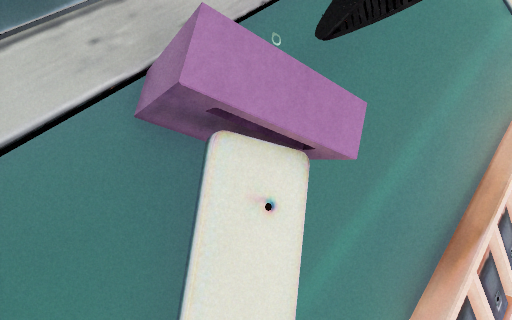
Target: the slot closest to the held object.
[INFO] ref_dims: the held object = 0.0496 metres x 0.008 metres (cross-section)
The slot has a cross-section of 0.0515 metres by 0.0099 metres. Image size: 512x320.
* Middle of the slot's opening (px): [265, 131]
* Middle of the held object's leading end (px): [263, 142]
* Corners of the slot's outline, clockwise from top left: [205, 110], [215, 106], [317, 149], [302, 149]
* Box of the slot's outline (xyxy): [205, 106, 317, 149]
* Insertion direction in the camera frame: [0.23, -0.96, 0.15]
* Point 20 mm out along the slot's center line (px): [254, 178]
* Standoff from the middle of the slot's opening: 2.9 mm
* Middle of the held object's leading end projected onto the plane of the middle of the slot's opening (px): [264, 135]
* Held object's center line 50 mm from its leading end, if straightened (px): [236, 256]
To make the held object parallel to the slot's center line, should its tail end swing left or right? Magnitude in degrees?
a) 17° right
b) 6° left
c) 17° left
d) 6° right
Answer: b
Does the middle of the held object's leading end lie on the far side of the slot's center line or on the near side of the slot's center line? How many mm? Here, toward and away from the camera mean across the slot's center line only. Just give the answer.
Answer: Far side, 7.6 mm
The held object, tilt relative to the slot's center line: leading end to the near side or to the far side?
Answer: Far side
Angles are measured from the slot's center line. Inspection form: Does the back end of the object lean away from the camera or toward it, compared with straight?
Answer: The back end leans 2° toward the camera.
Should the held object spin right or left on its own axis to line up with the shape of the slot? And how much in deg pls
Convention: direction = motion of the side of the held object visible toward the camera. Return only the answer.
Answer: Right, 4°
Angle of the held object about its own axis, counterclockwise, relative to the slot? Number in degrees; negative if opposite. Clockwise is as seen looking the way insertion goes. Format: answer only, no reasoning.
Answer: 4
